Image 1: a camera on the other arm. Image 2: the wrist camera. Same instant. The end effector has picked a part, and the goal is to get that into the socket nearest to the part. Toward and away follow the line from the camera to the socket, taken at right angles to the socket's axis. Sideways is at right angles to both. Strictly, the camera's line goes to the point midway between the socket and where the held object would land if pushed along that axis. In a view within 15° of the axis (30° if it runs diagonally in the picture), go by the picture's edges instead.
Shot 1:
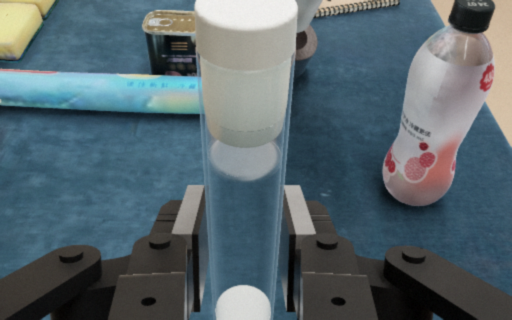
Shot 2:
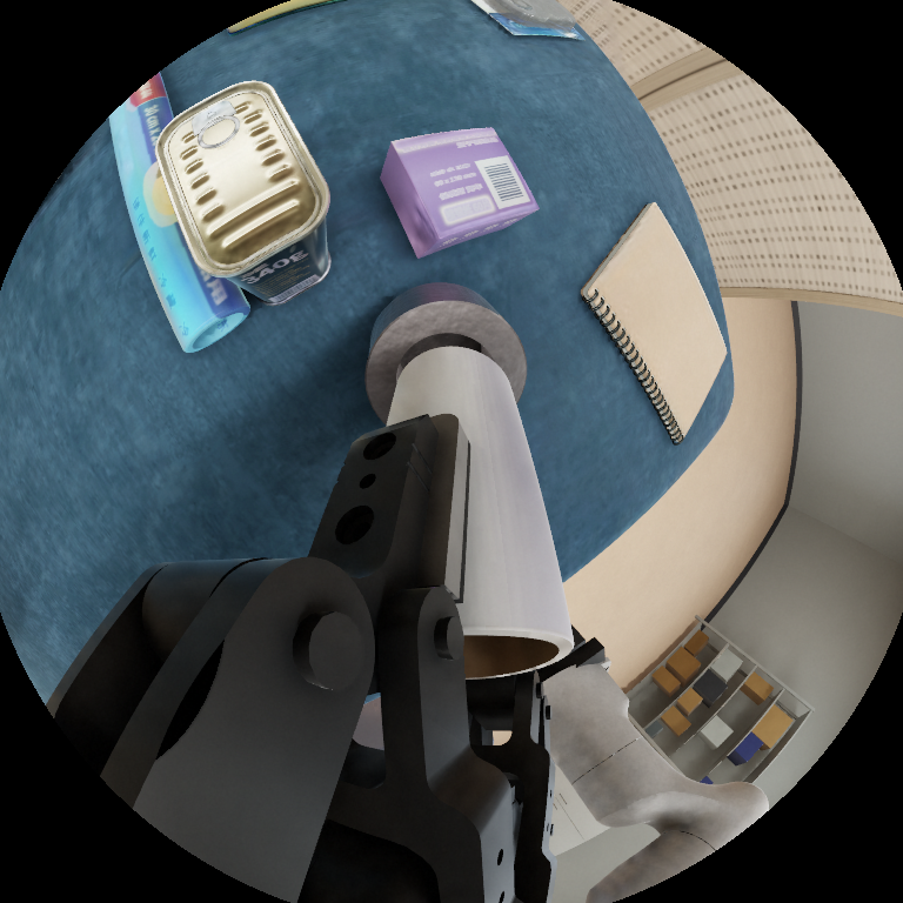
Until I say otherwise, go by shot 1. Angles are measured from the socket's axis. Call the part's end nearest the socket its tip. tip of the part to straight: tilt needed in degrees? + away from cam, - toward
-7°
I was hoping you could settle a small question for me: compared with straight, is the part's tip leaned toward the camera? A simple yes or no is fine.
No
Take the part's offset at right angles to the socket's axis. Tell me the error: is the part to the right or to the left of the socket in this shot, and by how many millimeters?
To the left, 7 millimeters
